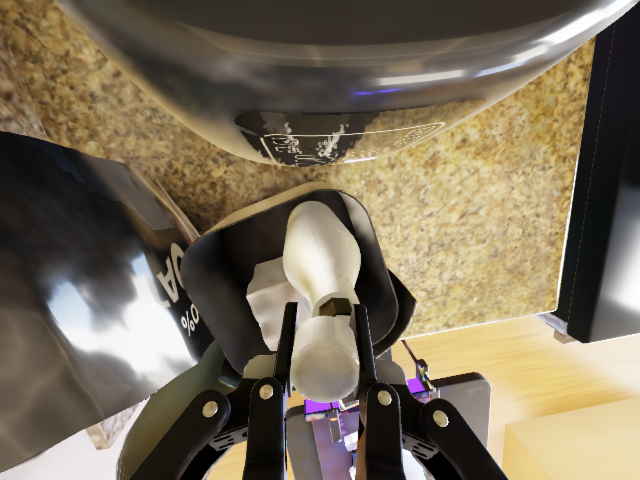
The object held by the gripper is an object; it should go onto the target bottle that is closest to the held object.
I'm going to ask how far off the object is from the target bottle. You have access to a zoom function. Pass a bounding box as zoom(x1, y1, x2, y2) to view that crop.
zoom(230, 250, 400, 420)
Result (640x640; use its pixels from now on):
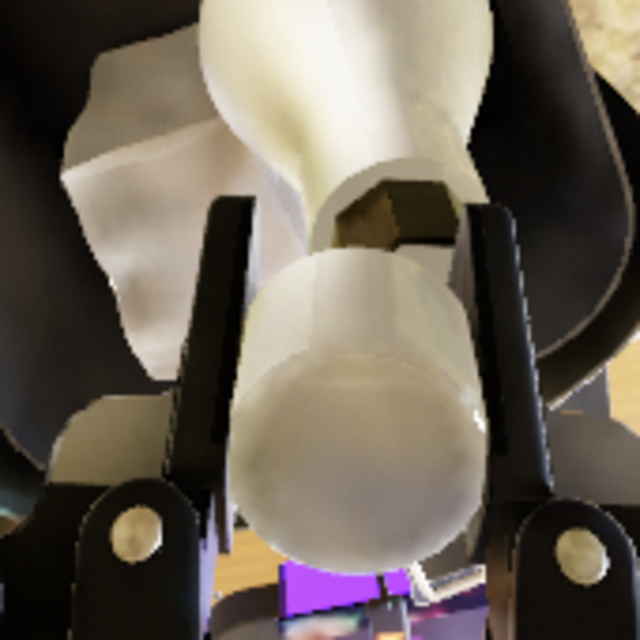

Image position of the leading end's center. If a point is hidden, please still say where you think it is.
[356, 356]

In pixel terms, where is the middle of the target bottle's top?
[422, 310]

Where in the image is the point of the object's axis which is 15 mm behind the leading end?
[356, 435]

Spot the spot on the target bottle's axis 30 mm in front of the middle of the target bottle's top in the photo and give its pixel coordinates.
[467, 472]

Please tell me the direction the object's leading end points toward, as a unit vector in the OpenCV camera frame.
[0.02, -0.20, 0.98]

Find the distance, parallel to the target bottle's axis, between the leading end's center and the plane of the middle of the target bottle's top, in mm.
13.3 mm

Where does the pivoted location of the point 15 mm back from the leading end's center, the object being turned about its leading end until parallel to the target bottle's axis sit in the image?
[370, 443]

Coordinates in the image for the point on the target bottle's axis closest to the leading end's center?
[439, 373]

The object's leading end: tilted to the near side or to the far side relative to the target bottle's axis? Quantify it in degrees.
Far side, 6 deg

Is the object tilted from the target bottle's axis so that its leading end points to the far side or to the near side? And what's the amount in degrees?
Far side, 6 deg

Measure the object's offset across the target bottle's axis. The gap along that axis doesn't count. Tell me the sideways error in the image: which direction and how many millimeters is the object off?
Left, 10.2 mm

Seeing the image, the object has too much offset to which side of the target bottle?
The left

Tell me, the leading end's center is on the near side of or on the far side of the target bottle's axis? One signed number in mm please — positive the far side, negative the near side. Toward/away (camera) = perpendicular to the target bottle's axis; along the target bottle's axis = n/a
-5.5

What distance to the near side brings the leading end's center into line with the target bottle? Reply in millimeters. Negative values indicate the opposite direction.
-5.5

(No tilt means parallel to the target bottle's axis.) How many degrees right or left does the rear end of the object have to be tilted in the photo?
5° right.

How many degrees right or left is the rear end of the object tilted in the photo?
5° left.
